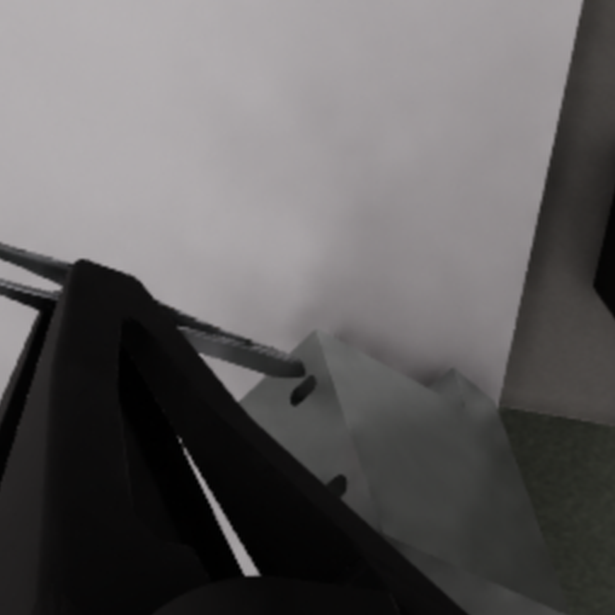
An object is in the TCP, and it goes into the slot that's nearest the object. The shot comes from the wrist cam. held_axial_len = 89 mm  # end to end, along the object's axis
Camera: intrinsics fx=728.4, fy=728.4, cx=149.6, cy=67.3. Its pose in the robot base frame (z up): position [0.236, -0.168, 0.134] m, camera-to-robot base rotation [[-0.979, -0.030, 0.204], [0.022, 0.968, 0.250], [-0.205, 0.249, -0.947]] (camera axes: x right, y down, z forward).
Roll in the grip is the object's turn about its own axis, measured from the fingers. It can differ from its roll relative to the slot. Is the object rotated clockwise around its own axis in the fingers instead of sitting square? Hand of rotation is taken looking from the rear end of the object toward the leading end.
yes

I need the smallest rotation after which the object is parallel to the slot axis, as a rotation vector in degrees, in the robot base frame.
[6, 7, -1]

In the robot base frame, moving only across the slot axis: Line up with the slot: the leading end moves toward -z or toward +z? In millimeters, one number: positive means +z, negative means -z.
3

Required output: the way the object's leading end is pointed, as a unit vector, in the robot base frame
[-0.71, 0.53, -0.46]

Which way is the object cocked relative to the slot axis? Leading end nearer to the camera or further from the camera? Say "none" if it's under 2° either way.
further

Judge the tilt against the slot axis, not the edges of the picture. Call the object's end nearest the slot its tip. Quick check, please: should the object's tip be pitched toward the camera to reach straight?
Yes

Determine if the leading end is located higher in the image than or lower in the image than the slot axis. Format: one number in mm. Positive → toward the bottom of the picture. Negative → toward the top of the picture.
-3

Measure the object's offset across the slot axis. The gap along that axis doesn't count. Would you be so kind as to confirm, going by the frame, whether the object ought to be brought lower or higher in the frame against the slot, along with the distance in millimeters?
Lower, 3 mm

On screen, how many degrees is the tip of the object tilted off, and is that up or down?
6°, up

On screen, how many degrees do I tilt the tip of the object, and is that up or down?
6°, down
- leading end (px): (303, 372)
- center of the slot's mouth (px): (303, 390)
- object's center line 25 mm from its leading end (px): (216, 343)
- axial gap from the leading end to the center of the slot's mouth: 1 mm
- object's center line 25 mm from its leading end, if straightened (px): (213, 326)
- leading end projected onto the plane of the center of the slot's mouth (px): (306, 374)
